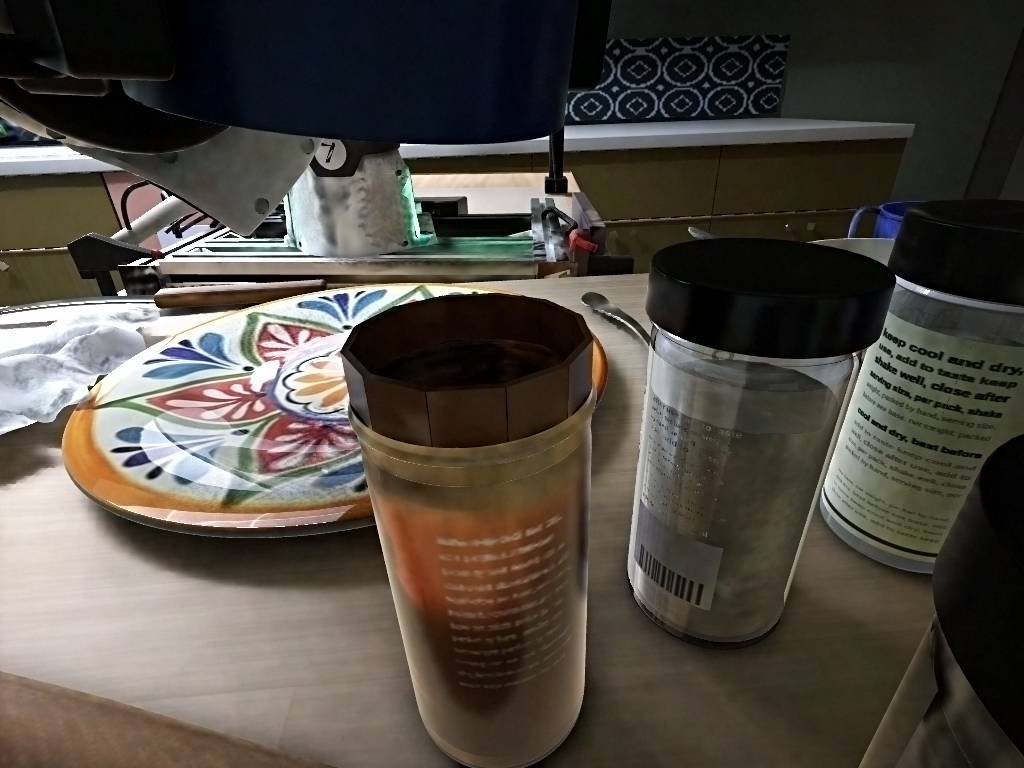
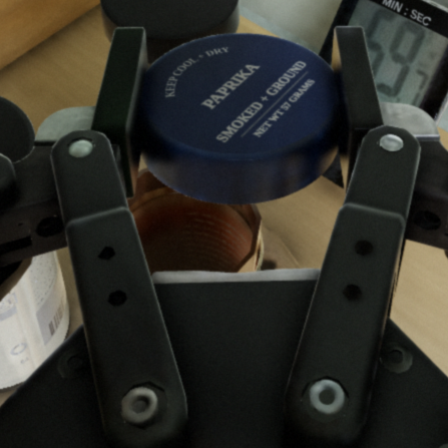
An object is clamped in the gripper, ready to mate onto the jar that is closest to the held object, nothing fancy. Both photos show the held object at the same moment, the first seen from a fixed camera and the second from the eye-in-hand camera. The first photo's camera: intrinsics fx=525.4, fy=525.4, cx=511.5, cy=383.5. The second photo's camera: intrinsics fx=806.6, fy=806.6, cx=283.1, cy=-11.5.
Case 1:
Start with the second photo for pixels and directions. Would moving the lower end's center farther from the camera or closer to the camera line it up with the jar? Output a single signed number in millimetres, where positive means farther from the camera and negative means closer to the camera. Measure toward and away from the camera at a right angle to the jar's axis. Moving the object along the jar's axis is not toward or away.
-1.6
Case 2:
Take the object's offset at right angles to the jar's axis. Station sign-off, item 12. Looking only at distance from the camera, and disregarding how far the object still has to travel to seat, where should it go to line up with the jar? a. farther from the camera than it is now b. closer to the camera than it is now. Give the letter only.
b
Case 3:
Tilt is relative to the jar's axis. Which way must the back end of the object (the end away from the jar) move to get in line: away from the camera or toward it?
Toward it
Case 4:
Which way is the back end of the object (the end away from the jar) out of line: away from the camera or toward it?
Away from the camera
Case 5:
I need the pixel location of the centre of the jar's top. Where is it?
(181, 223)
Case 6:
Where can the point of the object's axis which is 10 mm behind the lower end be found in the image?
(239, 99)
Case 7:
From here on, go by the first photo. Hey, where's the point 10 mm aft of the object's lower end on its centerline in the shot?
(360, 3)
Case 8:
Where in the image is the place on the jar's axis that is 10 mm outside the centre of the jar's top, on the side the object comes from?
(464, 277)
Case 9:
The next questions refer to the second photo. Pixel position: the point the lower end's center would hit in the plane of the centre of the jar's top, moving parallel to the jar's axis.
(237, 215)
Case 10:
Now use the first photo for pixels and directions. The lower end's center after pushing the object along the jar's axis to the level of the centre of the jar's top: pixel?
(402, 363)
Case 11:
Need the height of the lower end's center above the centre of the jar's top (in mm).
36.5 mm
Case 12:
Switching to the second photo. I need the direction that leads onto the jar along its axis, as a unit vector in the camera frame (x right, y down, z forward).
[-0.05, 0.76, 0.65]
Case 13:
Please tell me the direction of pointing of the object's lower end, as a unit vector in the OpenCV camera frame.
[-0.02, 0.86, 0.51]
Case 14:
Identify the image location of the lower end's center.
(239, 131)
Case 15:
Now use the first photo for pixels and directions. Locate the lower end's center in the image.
(364, 101)
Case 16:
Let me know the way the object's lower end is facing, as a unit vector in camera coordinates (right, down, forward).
[-0.10, 0.82, 0.56]
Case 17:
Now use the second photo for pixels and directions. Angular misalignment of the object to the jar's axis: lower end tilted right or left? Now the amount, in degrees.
Right, 1 deg
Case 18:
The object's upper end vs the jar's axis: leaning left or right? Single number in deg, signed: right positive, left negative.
-1
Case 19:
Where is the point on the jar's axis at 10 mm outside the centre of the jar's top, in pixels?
(180, 201)
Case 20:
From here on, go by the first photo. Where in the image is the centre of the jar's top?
(468, 332)
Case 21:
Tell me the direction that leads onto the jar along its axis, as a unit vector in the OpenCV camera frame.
[0.03, 0.88, 0.47]
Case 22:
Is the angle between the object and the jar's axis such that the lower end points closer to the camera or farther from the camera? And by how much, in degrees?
Farther, 7 deg
